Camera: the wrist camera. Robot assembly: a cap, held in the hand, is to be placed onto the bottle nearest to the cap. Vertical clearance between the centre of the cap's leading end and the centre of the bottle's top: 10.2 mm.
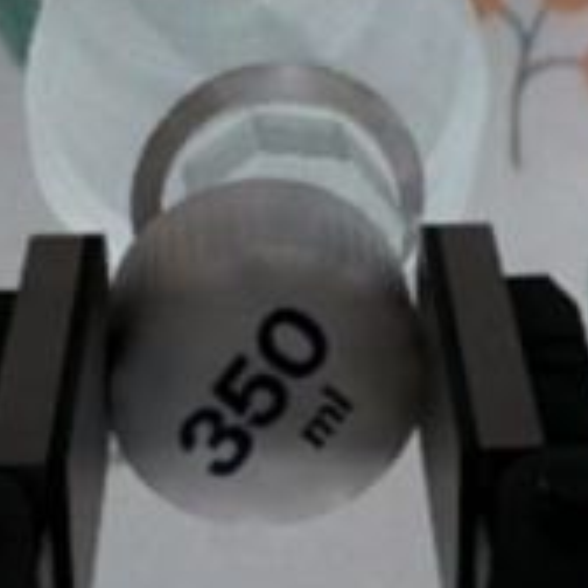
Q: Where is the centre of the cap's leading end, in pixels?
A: (258, 314)
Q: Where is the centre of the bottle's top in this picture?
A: (289, 259)
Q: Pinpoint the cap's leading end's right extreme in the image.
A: (407, 288)
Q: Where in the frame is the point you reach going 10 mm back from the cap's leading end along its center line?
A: (265, 368)
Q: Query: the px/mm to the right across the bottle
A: 9.8
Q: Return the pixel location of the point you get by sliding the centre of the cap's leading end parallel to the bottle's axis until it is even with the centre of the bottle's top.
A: (252, 268)
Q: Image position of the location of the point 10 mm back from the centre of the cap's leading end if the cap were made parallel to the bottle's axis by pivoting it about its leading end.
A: (264, 363)
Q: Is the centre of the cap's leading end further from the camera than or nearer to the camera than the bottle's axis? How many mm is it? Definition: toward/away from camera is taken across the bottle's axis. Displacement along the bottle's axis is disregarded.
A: further, 0.3 mm
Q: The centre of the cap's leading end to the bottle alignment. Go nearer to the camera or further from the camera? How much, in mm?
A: nearer, 0.3 mm
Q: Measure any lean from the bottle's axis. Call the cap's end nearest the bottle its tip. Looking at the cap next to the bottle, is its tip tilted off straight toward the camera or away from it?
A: Its tip is tilted off toward the camera.
